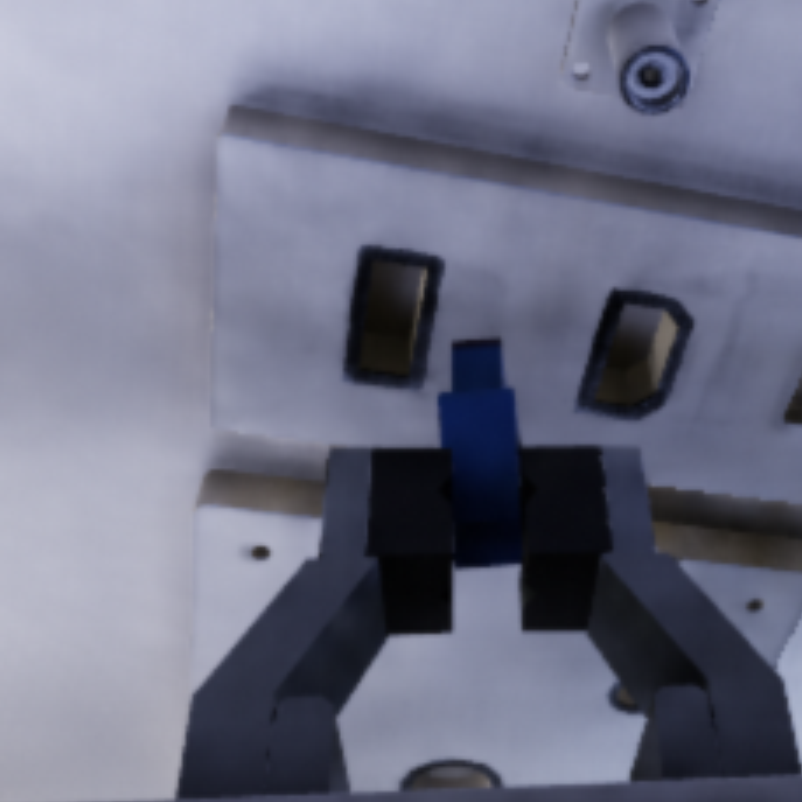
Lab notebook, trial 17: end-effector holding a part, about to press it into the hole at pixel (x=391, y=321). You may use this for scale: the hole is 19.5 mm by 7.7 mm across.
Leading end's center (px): x=483, y=387
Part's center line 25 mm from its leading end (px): x=486, y=535
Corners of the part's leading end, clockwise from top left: x=451, y=341, x=501, y=337, x=512, y=428, x=467, y=432
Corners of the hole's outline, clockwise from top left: x=372, y=259, x=428, y=268, x=409, y=378, x=357, y=370
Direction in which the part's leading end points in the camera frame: [-0.06, -0.77, 0.63]
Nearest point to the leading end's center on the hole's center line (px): x=386, y=377
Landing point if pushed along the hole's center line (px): x=482, y=331

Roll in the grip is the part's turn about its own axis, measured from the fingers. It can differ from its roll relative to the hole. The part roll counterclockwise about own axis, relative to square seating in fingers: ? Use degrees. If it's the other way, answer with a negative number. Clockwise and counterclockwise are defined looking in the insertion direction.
7

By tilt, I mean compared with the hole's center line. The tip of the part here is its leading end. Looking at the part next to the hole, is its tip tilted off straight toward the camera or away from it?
Its tip is tilted off toward the camera.

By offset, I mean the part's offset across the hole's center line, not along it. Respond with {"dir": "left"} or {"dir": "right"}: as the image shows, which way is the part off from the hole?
{"dir": "right"}

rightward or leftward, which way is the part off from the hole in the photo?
rightward

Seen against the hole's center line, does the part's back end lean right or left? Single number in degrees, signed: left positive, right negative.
-1

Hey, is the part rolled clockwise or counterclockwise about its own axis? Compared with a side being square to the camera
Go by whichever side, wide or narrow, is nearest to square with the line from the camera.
Counterclockwise

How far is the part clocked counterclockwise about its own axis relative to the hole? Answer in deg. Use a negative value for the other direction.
16

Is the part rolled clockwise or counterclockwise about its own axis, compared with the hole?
Counterclockwise
